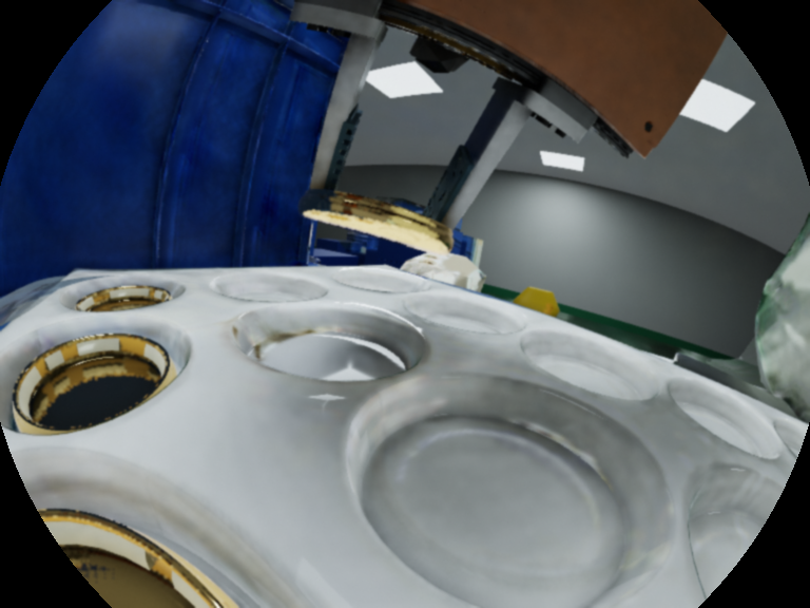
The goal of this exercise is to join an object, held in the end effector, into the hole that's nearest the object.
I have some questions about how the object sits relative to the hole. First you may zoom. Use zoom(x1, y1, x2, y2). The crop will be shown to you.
zoom(90, 30, 530, 470)
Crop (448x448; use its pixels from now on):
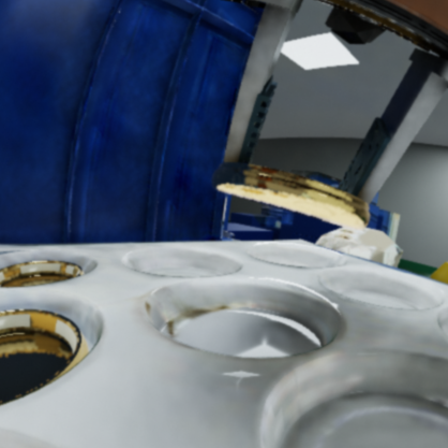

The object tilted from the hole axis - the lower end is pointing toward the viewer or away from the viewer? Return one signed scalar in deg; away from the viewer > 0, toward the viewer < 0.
-2

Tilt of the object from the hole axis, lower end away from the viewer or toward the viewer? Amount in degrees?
2° toward

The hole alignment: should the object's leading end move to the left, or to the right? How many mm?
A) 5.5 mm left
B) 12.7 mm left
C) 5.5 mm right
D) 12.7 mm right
B

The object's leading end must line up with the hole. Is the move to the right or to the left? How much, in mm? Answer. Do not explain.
12.7 mm left

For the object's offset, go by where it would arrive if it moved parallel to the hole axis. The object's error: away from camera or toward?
Away from the camera.

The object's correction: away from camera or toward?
Toward the camera.

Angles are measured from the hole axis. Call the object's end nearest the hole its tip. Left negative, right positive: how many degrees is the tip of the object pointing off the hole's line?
-8°
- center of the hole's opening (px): (245, 305)
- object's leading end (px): (287, 209)
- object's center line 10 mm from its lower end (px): (294, 186)
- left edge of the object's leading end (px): (212, 190)
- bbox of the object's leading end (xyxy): [211, 189, 363, 232]
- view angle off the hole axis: 70°
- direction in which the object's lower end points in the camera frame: [-0.28, 0.94, 0.18]
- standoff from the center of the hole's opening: 40.9 mm
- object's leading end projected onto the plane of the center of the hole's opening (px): (274, 302)
